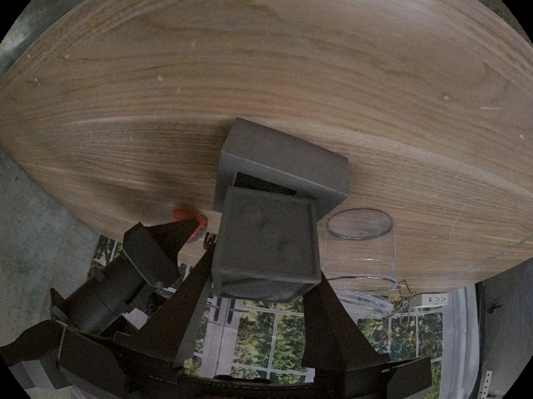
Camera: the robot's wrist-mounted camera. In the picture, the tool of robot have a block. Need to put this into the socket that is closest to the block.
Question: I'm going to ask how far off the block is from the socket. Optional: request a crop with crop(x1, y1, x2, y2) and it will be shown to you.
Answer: crop(150, 90, 380, 320)
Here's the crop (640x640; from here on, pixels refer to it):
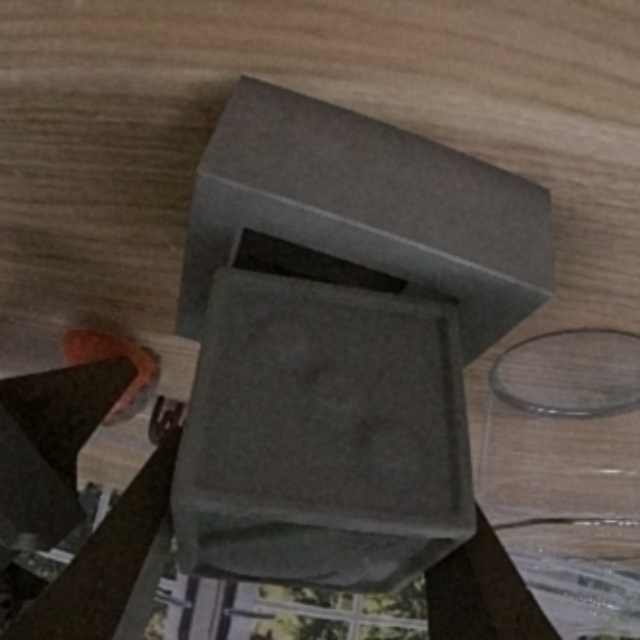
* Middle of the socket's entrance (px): (321, 316)
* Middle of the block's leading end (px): (317, 353)
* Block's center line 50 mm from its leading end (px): (306, 543)
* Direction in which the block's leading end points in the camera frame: [0.04, -0.76, 0.65]
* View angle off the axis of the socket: 60.2 degrees
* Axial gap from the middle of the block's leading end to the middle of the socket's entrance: 12.1 mm
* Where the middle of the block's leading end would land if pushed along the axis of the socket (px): (326, 313)
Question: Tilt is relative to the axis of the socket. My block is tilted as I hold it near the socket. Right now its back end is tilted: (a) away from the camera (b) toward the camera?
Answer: b
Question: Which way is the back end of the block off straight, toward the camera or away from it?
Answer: Toward the camera, by 9.6°.
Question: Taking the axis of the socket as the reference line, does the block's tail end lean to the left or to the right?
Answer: Right
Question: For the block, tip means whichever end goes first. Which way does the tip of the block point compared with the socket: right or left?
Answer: Left
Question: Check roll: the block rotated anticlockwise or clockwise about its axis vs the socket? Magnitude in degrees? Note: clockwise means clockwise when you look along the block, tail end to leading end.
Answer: Anticlockwise, 6.1 degrees
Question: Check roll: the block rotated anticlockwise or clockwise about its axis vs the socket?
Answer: Anticlockwise
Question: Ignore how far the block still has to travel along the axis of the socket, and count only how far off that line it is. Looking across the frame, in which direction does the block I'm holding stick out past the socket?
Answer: To the right.
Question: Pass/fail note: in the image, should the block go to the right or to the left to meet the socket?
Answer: To the left
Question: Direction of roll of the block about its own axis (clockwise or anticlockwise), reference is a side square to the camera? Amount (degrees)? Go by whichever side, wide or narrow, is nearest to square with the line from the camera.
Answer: Clockwise, 8.5 degrees
